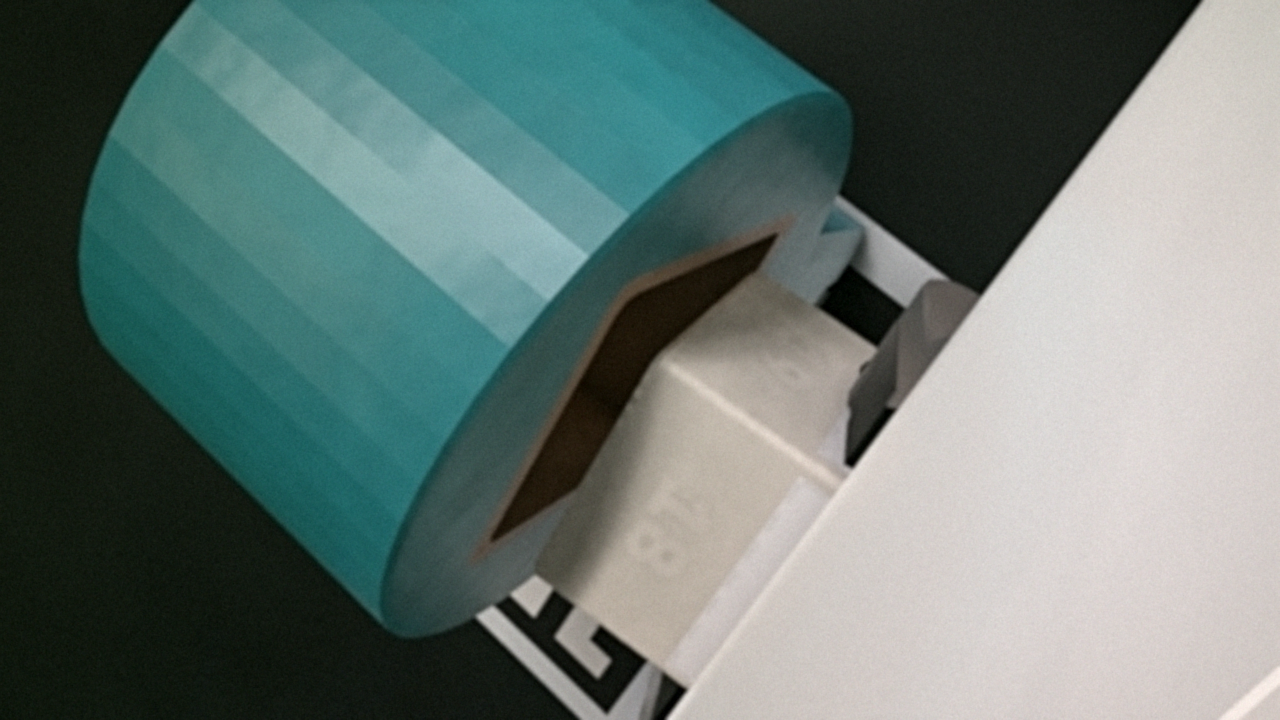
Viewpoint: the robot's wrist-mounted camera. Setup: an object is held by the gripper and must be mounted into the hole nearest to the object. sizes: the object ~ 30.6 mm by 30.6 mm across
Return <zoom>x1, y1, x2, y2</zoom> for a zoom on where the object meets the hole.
<zoom>330, 140, 890, 700</zoom>
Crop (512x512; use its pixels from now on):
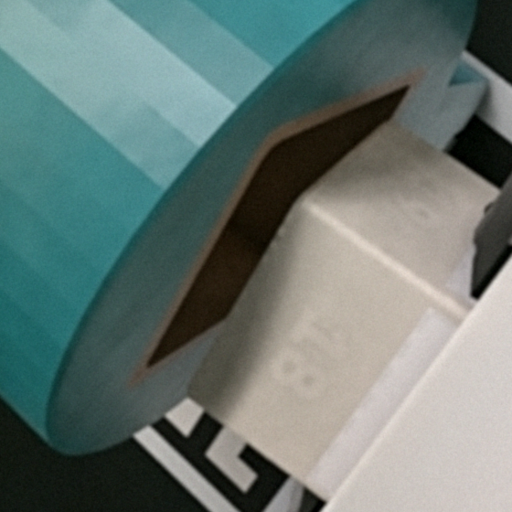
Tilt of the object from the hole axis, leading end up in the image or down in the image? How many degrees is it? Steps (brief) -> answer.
Leading end at [290, 249]
10 mm back along its center line: [359, 298]
If it were straight, that would be at [354, 304]
The difference has a component of 7.5 px up in the image
At about 8.64 px/mm, that's 7.5 / 8.64 = 0.9 mm
Its tail end leans asin(0.9 / 10) = 5° that way, so its leading end points down in the image
=> Down, 5°
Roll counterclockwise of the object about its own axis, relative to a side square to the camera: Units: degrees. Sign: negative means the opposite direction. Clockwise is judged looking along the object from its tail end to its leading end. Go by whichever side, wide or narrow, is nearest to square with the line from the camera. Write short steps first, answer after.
Across its leading end, its midline runs from [237, 336] to [349, 150]
Square to the camera, that would run from [216, 353] to [363, 145]
So it's rolled about 32° counterclockwise
=> 32
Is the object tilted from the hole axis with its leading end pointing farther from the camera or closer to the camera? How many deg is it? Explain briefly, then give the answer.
If it were straight, the object would be seen about 77° from end-on
It's seen about 83° from end-on
Its tail end leans 83 - 77 = 6° farther from the camera, so its leading end points closer to the camera
=> Closer, 6°
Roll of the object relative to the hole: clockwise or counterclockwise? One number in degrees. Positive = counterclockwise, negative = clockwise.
-1
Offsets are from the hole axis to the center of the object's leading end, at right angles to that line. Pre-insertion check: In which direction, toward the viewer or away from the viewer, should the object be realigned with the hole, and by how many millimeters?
Away from the viewer, 2.8 mm
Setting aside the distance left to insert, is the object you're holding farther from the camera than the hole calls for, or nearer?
Nearer
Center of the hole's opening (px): [283, 221]
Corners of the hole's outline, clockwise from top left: [269, 144], [414, 81], [292, 275], [140, 374]
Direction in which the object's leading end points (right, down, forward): [-0.81, -0.57, 0.15]
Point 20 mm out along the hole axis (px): [410, 329]
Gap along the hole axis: 3.5 mm
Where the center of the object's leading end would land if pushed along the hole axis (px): [268, 230]
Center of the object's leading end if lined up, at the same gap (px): [304, 240]
